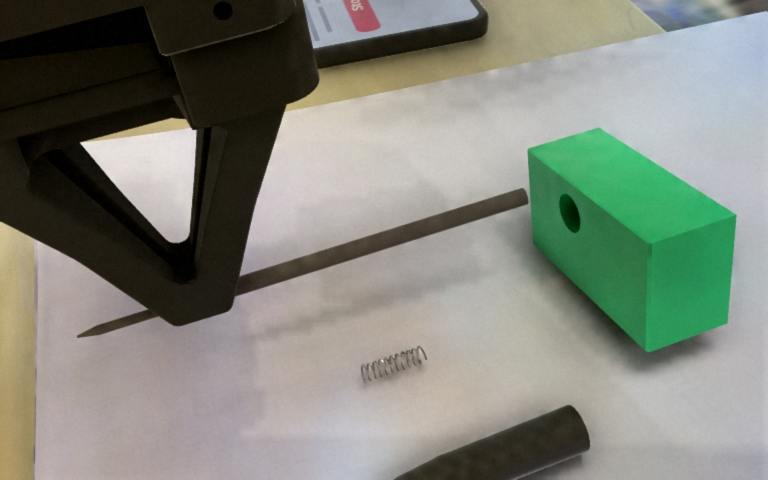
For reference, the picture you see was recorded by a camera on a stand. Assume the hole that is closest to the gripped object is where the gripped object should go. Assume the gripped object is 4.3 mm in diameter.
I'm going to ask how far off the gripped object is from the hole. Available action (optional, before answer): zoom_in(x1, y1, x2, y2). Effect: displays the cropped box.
zoom_in(420, 50, 650, 280)
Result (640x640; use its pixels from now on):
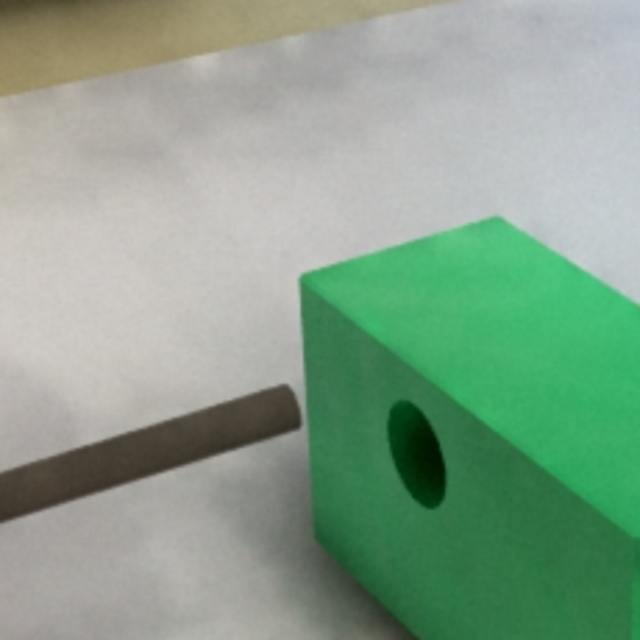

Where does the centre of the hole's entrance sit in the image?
(416, 454)

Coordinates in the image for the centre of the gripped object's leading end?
(291, 406)

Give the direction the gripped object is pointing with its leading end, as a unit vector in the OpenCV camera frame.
[0.95, -0.30, 0.12]

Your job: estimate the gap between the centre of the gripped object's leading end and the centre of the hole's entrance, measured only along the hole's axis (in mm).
9.4

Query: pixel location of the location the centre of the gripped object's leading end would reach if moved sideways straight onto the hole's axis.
(322, 484)

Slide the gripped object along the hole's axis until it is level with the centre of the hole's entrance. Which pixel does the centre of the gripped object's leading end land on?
(385, 377)

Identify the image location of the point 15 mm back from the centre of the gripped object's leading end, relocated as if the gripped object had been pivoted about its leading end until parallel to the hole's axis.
(138, 454)

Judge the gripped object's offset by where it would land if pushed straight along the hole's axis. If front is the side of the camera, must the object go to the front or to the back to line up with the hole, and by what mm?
To the front, 1.3 mm.

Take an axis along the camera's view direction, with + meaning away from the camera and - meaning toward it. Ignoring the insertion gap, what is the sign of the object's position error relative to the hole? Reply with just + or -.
+

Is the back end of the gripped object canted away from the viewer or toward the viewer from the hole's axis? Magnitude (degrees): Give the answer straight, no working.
6° away

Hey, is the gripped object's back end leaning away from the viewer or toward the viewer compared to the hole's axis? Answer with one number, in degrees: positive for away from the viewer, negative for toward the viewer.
6

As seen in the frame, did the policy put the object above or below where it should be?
Above

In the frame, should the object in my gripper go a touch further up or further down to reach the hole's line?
down
